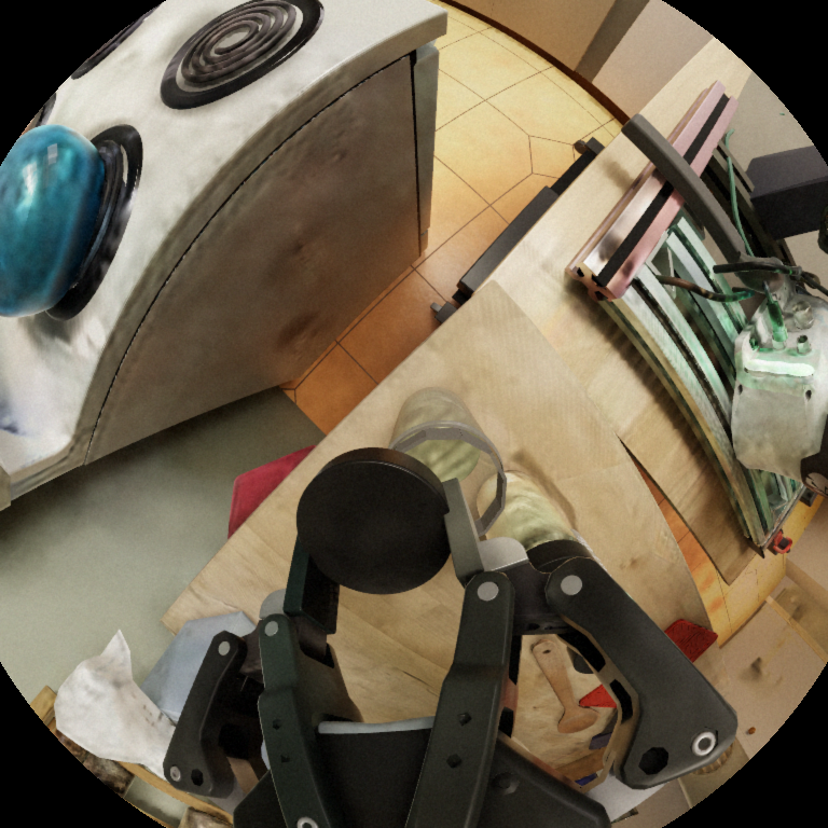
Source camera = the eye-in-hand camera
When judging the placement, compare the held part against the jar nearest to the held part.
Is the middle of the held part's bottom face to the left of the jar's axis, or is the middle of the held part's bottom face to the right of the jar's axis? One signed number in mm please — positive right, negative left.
-21.9

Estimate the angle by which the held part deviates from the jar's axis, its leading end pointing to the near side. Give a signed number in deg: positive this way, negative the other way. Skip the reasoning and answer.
-1.4

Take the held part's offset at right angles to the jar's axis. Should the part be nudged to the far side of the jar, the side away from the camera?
No

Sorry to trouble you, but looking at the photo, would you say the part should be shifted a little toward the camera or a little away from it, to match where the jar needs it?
toward

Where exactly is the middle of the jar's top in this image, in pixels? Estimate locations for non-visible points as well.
[444, 496]

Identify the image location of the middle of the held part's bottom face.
[377, 517]

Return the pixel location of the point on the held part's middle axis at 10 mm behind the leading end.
[373, 532]

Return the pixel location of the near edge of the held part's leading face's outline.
[380, 447]

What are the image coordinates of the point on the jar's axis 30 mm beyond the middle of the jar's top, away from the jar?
[450, 548]

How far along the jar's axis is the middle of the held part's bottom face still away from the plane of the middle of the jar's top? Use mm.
2.4 mm

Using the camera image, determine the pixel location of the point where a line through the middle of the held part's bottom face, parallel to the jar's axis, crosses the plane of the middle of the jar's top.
[378, 513]

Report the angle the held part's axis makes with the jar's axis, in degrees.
1.6°
